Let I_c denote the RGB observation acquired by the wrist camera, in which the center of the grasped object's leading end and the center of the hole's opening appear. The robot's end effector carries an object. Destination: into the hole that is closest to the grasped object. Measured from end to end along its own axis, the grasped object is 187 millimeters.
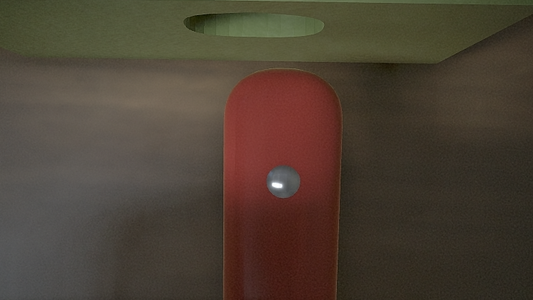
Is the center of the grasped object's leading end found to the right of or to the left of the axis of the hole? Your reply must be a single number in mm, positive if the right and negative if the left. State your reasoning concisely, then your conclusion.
Leading end at x=284, y=70, hole at x=254, y=26
Gap along the axis ≈ 6.3 mm
Pushed straight in, it lands at x=284, y=26
Its miss has a component of 30.6 px to the right
Scale that way ≈ 7.01 px/mm
Offset = 30.6 / 7.01 = 4.4 mm
So: +4.4

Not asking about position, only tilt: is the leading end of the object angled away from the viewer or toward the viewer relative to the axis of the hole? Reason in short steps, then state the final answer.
Leading end at x=284, y=70
30 mm back along its center line: x=279, y=285
If it were straight, that would be at x=280, y=282
The difference has a component of 3.7 px toward the viewer
At about 1.67 px/mm, that's 3.7 / 1.67 = 2.2 mm
Its back end leans asin(2.2 / 30) = 4° that way, so its leading end points away from the viewer
So: Away
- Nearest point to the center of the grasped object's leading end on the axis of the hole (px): x=253, y=70
